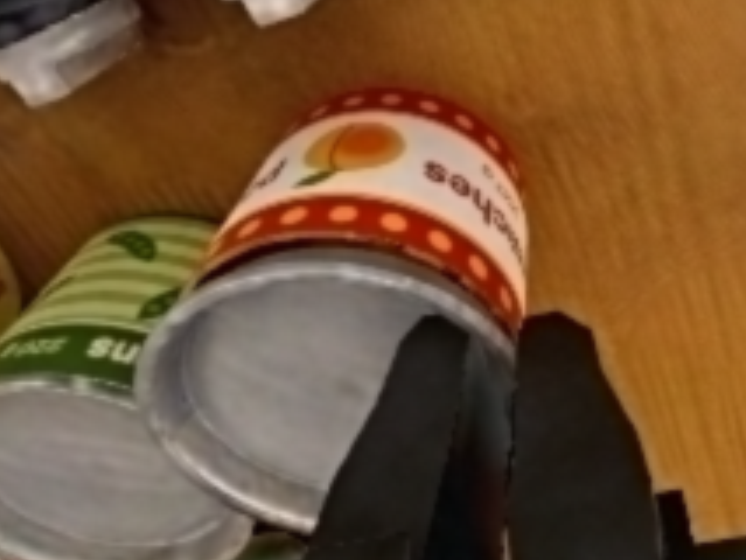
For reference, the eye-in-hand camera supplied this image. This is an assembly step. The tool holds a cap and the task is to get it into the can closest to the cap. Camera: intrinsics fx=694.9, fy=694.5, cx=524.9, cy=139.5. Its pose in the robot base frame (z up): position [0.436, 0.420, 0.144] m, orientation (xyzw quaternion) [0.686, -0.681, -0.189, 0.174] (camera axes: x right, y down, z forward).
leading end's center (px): [352, 380]
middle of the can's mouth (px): [347, 371]
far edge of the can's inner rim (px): [317, 471]
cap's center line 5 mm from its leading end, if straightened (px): [346, 404]
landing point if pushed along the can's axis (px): [359, 359]
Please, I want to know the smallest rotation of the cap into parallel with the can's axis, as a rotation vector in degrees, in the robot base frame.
[0, 0, 0]
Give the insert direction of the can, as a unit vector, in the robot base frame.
[0.00, 0.00, -1.00]
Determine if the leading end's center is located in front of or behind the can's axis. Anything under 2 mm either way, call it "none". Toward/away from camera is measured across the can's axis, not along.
in front
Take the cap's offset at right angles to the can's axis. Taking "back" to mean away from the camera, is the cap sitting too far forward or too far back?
too far forward
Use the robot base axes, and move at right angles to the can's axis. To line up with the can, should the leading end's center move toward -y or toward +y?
+y
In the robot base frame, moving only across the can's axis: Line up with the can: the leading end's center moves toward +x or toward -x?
-x
